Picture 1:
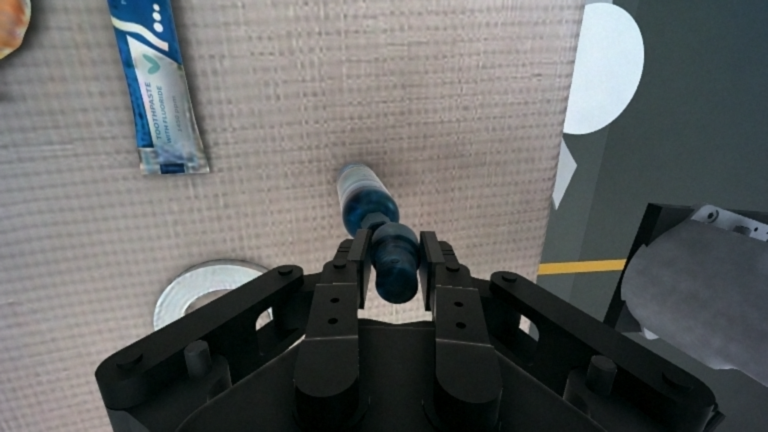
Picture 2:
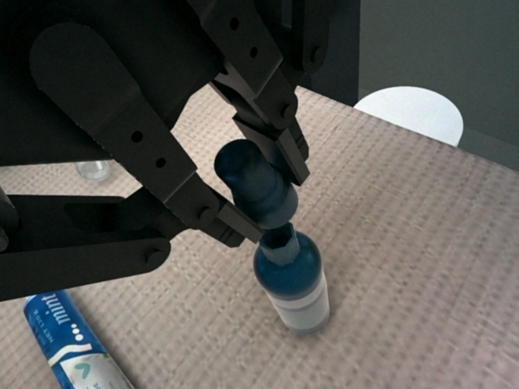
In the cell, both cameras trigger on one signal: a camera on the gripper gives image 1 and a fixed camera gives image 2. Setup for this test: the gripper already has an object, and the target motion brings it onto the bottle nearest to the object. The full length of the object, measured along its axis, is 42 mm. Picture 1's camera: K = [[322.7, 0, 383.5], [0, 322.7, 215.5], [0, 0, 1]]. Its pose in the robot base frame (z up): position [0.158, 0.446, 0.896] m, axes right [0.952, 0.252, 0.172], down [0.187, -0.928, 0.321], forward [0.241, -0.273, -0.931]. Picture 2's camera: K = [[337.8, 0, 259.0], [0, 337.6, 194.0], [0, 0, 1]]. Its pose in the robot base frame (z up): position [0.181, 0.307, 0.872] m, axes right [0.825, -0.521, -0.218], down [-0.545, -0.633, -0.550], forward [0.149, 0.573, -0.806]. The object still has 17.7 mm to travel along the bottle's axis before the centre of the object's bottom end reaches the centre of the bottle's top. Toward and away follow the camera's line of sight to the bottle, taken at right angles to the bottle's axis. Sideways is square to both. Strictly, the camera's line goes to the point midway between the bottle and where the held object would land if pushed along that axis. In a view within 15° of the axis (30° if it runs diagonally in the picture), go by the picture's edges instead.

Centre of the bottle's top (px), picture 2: (276, 234)
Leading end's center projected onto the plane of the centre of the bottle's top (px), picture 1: (388, 231)
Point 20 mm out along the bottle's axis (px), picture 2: (268, 213)
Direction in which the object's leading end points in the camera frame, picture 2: [0.36, 0.39, 0.84]

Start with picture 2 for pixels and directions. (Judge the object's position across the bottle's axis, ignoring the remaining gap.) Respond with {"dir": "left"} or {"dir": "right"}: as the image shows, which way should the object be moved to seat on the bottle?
{"dir": "left"}

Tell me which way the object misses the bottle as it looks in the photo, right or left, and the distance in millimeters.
Right, 3.1 millimeters
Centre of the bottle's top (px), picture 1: (379, 236)

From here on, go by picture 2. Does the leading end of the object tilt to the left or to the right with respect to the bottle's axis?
Right

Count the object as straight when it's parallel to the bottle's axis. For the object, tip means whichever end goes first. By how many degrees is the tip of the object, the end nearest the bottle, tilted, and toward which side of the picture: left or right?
11° to the right
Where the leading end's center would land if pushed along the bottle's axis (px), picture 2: (278, 223)
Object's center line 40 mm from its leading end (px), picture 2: (234, 162)
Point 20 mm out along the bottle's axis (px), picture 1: (385, 251)
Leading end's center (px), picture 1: (395, 243)

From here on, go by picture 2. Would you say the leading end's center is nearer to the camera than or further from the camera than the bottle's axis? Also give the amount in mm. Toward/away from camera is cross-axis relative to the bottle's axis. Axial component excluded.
Further, 5.1 mm

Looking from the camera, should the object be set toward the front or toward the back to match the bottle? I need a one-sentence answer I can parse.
It should be set toward the front.
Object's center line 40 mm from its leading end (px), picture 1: (394, 283)
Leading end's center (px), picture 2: (272, 204)
